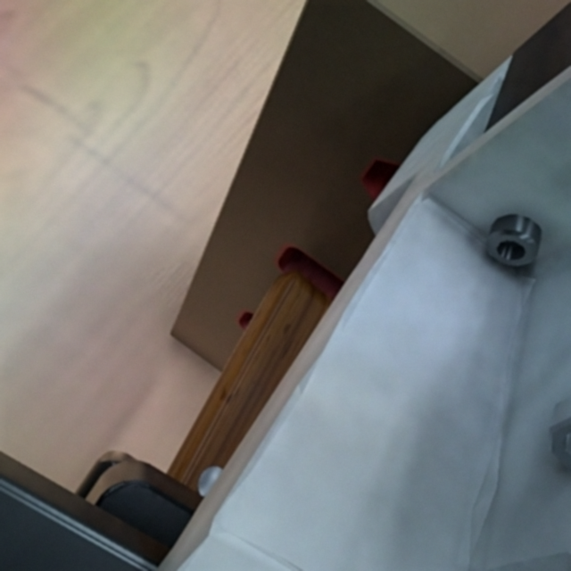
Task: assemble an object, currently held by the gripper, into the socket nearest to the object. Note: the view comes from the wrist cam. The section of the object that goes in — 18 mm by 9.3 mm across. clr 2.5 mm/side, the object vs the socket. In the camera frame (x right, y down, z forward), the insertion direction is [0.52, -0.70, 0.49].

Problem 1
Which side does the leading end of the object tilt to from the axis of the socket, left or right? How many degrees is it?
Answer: left, 6 deg
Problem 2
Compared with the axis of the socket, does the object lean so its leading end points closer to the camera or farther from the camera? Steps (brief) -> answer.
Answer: If it were straight, the object would be seen about 59° from end-on
It's seen about 67° from end-on
Its back end leans 67 - 59 = 8° farther from the camera, so its leading end points closer to the camera
Answer: closer
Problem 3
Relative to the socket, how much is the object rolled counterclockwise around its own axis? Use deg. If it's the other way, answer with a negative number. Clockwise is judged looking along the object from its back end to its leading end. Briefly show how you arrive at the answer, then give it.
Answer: Across its leading end, its midline runs from [292, 267] to [332, 302]
Matched to the socket, that would run from [287, 269] to [338, 300]
So it's rolled about 24° clockwise
Answer: -24
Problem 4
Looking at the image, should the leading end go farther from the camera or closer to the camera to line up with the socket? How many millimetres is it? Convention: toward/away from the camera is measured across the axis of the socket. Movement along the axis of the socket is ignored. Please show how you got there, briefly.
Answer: Leading end at [312, 285], socket at [317, 280]
Gap along the axis ≈ 2.1 mm
Pushed straight in, it lands at [316, 279]
Its miss has a component of 0.6 px closer to the camera
Scale that way ≈ 1.97 px/mm
Offset = 0.6 / 1.97 = 0.3 mm
Answer: farther, 0.3 mm
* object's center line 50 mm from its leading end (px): [216, 457]
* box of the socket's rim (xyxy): [274, 242, 363, 316]
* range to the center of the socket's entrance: 17.2 cm
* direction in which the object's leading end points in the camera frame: [0.46, -0.80, 0.38]
